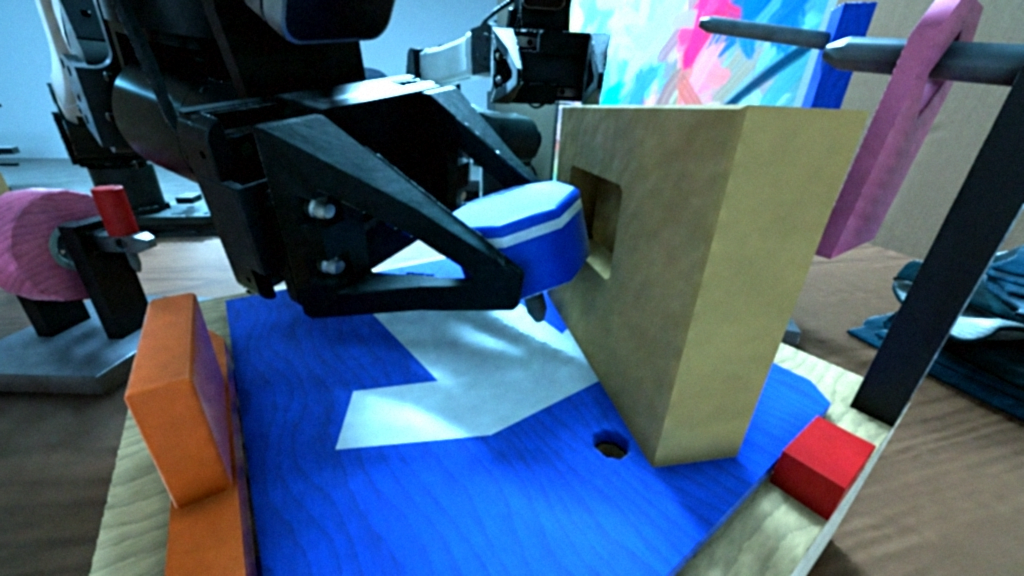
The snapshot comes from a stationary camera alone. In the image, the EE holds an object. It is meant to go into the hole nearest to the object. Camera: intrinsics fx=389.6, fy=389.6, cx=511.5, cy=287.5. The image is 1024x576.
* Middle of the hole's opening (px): (587, 217)
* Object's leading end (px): (574, 217)
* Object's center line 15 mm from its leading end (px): (535, 231)
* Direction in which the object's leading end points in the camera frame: [0.93, -0.34, 0.14]
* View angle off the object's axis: 70°
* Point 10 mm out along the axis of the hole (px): (561, 217)
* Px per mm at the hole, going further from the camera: 1.0
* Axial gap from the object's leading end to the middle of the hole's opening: 5.1 mm
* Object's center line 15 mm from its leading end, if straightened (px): (533, 218)
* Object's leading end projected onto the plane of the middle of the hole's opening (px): (587, 217)

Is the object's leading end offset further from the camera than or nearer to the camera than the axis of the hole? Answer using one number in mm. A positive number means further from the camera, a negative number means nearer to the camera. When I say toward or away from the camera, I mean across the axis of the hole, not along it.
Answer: 0.1

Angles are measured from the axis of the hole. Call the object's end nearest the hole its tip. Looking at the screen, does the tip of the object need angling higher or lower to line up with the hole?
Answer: Lower

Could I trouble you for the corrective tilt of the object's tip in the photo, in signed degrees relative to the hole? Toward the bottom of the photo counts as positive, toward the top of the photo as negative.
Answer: +18°

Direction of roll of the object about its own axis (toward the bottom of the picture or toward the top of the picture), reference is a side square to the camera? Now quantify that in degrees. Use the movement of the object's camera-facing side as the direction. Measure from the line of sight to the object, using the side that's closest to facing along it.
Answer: 19° down

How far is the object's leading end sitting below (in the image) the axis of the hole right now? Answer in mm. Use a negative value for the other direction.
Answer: 0.3
